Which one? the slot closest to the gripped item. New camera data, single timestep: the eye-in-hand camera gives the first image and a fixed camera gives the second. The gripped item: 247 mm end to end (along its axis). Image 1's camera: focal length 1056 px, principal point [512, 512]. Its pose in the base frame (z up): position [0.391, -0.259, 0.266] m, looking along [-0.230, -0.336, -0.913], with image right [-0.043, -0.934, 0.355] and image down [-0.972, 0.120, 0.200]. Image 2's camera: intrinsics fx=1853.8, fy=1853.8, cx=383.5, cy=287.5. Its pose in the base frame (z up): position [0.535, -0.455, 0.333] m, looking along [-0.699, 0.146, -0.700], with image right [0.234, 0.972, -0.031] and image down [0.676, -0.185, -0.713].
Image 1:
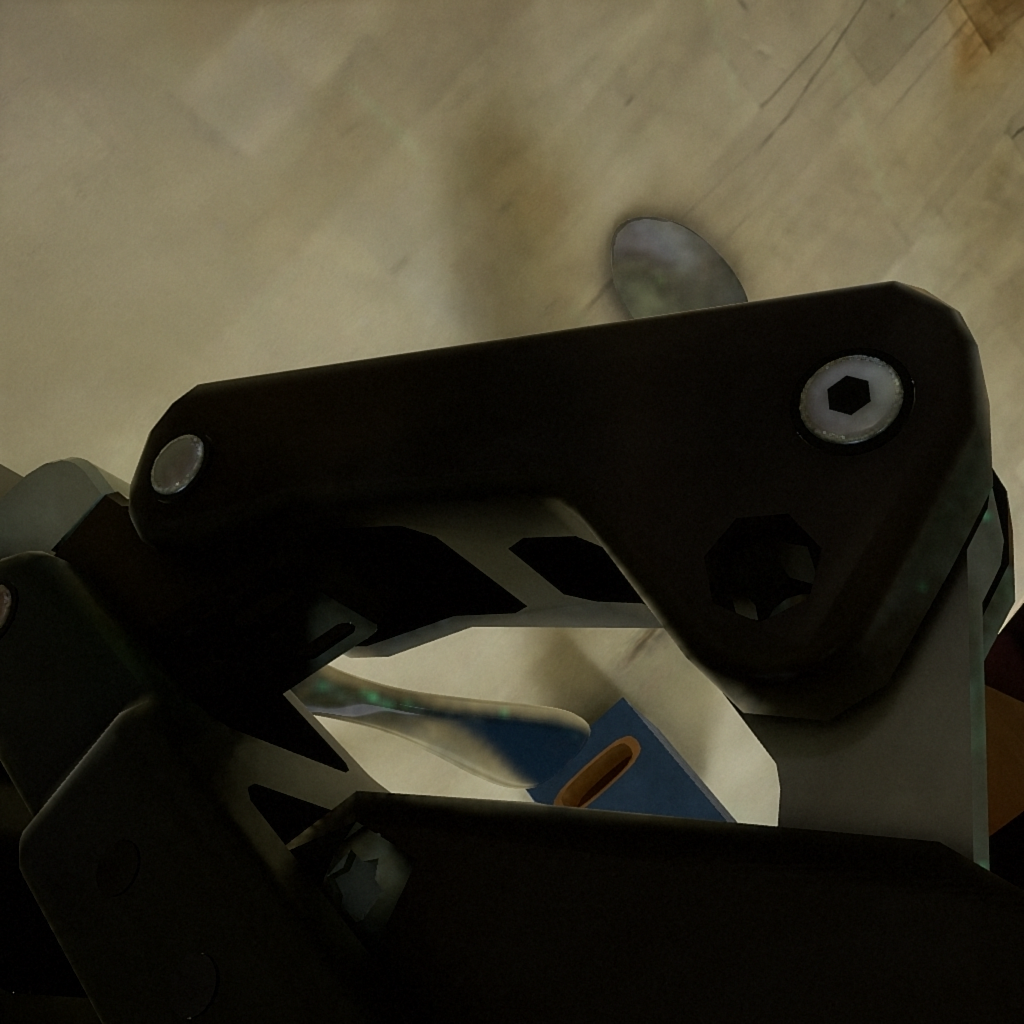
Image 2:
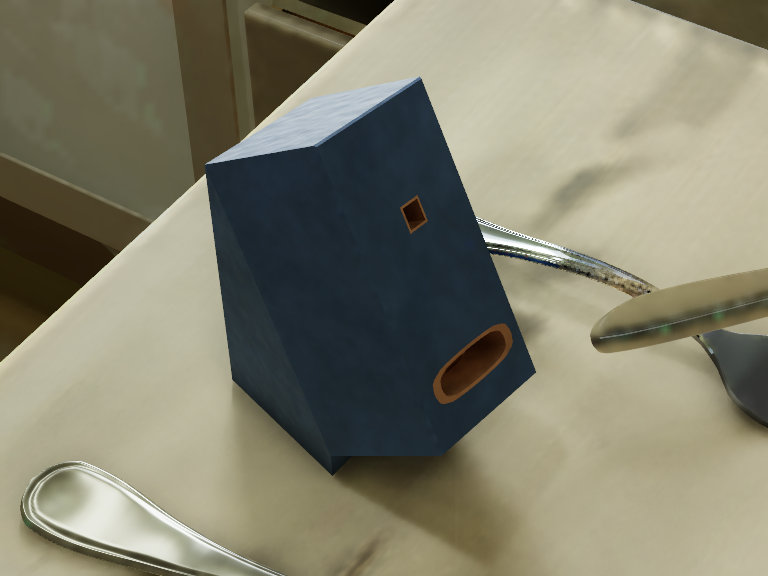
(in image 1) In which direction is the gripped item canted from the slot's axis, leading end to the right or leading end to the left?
Right
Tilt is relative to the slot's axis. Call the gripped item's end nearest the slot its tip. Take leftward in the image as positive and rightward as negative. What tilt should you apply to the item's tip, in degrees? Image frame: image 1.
2°
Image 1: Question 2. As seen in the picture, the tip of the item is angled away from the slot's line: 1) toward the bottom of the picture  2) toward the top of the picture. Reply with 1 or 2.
2
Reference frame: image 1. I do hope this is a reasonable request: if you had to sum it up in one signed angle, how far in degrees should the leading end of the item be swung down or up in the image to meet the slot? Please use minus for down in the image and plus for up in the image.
-8°
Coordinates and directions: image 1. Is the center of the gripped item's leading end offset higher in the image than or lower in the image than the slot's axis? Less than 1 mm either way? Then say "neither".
Lower
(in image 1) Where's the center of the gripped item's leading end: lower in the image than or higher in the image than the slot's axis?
Lower
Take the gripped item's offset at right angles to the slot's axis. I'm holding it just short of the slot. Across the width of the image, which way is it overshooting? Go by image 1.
To the right.
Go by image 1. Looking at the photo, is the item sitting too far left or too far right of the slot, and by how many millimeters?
Too far right, 6.8 mm
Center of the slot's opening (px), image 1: [596, 776]
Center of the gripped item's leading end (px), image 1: [566, 756]
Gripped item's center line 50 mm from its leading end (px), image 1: [475, 734]
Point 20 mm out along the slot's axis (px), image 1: [572, 760]
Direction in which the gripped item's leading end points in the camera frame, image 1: [0.42, 0.29, 0.86]
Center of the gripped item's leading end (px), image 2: [599, 329]
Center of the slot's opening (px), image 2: [473, 363]
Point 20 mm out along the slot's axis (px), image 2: [538, 359]
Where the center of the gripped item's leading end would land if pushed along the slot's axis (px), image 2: [455, 338]
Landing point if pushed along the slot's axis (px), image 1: [620, 791]
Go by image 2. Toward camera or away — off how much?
5.9 mm toward the camera.
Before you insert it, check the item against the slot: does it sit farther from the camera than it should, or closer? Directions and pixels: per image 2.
Closer
